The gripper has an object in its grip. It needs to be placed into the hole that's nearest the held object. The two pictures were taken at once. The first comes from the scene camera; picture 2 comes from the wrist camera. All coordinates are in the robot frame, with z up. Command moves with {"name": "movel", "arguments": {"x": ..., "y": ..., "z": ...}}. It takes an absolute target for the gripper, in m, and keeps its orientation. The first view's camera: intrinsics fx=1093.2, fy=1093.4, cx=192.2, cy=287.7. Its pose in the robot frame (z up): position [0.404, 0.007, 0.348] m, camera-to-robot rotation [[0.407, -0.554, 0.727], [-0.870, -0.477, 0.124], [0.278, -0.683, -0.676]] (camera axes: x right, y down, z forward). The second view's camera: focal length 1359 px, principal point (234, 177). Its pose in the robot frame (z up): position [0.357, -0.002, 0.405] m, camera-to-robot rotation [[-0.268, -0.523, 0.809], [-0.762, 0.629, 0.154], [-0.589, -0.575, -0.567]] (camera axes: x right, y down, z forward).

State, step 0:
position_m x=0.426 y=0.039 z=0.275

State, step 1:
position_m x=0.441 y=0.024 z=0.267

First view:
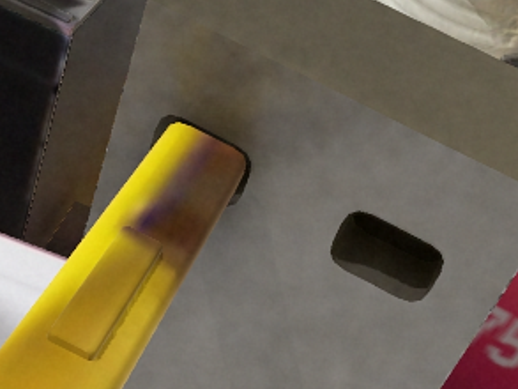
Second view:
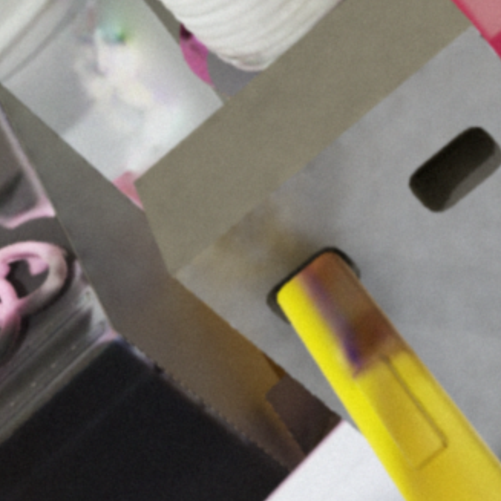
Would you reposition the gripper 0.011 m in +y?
{"name": "movel", "arguments": {"x": 0.441, "y": 0.035, "z": 0.267}}
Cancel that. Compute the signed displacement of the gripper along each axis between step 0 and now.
x=0.015 y=-0.015 z=-0.008
